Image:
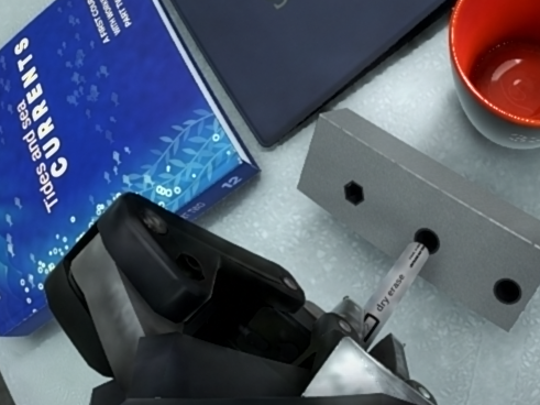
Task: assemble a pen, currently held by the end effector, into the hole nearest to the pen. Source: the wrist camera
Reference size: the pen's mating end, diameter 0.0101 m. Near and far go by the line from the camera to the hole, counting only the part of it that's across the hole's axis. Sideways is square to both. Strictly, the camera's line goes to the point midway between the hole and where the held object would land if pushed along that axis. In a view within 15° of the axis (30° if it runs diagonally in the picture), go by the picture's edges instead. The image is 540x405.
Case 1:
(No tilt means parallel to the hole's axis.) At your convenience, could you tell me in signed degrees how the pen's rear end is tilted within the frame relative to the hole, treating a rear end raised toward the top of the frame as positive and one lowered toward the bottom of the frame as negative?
-13°
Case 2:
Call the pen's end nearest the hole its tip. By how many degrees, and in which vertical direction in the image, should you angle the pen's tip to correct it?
13° down
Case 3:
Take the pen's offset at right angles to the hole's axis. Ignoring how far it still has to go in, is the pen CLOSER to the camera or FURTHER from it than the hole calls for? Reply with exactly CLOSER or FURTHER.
CLOSER
